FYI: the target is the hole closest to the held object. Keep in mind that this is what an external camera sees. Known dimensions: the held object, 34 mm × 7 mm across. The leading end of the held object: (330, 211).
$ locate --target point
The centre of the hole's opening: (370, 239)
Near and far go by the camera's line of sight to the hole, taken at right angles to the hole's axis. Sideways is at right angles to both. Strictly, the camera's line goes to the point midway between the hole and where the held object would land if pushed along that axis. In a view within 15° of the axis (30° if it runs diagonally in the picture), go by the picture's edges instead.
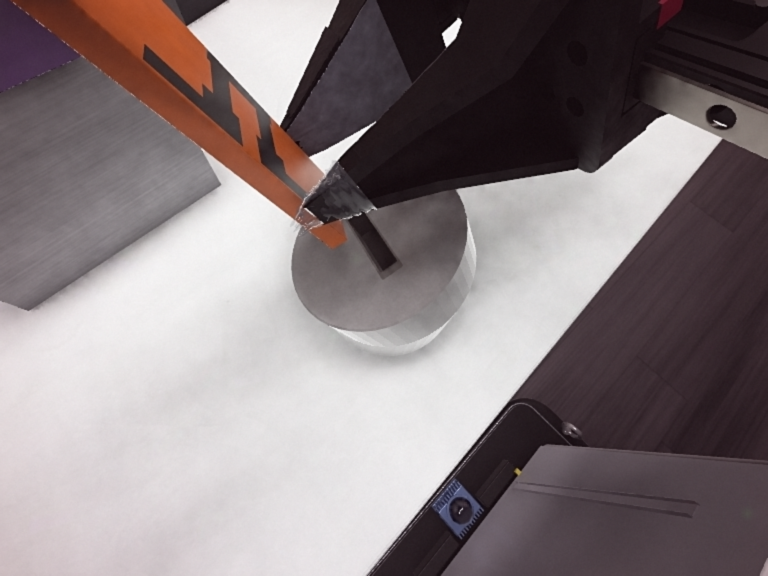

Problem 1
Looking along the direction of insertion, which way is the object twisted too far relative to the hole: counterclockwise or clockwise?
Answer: clockwise

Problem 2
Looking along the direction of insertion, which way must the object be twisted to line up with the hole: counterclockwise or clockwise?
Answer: counterclockwise

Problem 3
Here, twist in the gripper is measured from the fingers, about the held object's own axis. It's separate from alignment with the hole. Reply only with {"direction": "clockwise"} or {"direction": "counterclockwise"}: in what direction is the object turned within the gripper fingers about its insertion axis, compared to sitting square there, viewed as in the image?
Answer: {"direction": "clockwise"}

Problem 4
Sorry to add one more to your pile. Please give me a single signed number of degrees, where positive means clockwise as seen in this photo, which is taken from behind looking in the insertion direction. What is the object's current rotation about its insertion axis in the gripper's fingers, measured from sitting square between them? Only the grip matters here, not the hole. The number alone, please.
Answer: 13.5

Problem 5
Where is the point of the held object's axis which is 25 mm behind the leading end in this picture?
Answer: (287, 172)

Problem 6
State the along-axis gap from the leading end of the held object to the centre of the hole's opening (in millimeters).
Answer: 27.6

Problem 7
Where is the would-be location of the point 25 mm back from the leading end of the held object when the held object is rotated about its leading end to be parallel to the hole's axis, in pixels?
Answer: (292, 168)

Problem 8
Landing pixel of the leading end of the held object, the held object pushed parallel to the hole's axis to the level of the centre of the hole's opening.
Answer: (360, 245)
